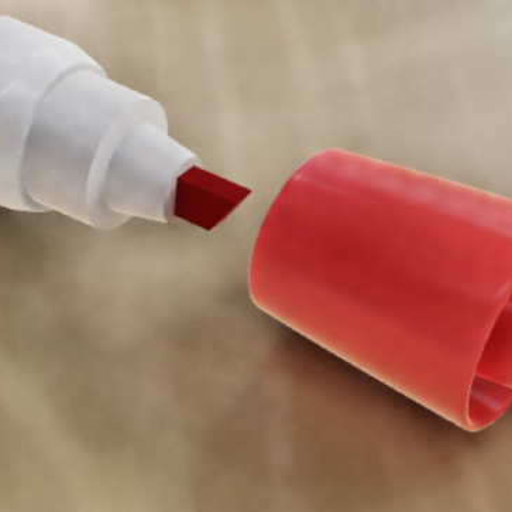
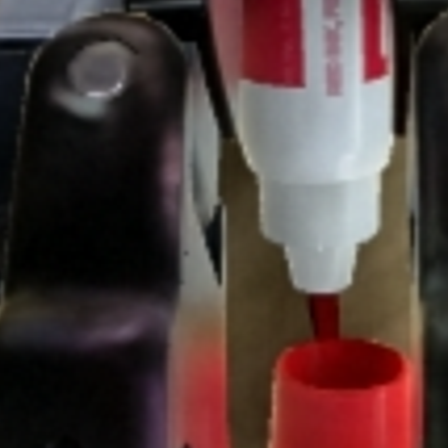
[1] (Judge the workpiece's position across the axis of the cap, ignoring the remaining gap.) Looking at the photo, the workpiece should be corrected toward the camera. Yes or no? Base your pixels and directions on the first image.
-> No
